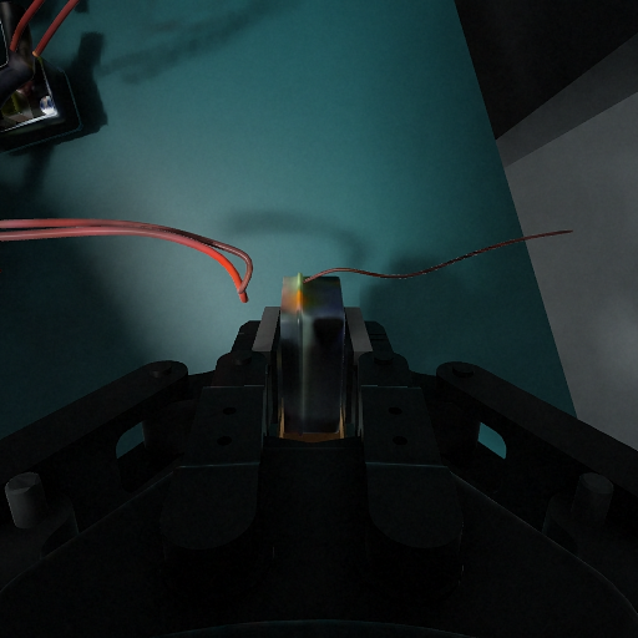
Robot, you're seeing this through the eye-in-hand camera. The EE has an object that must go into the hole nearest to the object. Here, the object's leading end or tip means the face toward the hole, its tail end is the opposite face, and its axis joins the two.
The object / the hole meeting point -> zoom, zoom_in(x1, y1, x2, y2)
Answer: zoom_in(130, 200, 460, 530)
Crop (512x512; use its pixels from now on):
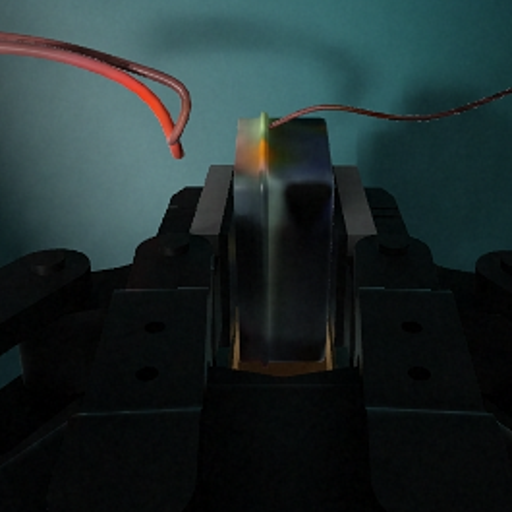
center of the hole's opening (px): x=282, y=346
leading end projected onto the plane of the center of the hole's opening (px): x=281, y=347

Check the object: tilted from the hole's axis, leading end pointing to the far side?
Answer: yes

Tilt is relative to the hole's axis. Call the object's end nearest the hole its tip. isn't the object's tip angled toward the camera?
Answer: no
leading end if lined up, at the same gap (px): x=282, y=327
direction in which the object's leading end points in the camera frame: [-0.01, 0.83, 0.55]
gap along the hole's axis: 5.3 mm
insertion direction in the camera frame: [0.00, 0.90, 0.43]
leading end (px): x=281, y=327

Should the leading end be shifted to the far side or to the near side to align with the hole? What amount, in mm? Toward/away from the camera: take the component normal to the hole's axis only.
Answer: far side, 0.3 mm
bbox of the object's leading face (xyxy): [240, 288, 322, 373]
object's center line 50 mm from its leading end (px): x=281, y=129
